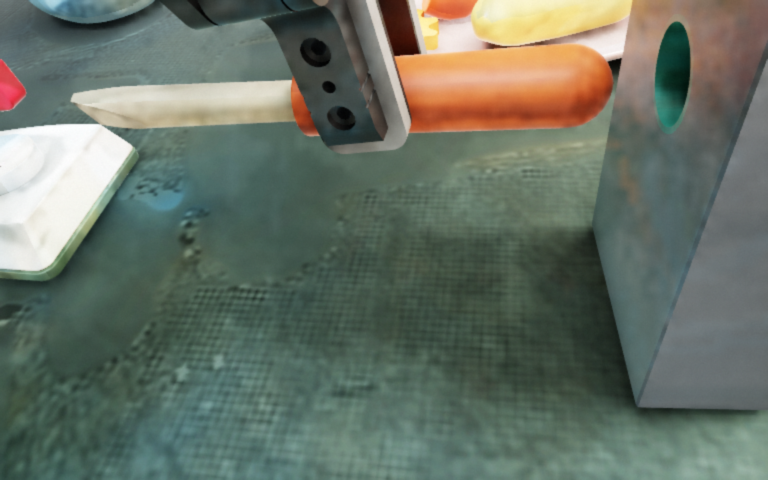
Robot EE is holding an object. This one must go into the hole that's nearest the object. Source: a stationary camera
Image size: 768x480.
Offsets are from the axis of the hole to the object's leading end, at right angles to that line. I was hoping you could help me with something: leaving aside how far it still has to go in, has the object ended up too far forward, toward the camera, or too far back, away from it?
back
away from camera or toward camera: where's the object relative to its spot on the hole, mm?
away from camera, 1.2 mm
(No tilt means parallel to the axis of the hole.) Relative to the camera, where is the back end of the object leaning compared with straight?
Away from the camera
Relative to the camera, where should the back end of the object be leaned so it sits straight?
Toward the camera
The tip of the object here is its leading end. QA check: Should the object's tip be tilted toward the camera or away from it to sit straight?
The tip should be tilted 9° away from the camera.
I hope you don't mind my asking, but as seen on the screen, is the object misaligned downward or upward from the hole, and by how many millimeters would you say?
Downward, 1.1 mm
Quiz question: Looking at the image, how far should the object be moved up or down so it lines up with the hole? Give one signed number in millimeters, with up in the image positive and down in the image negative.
+1.1 mm
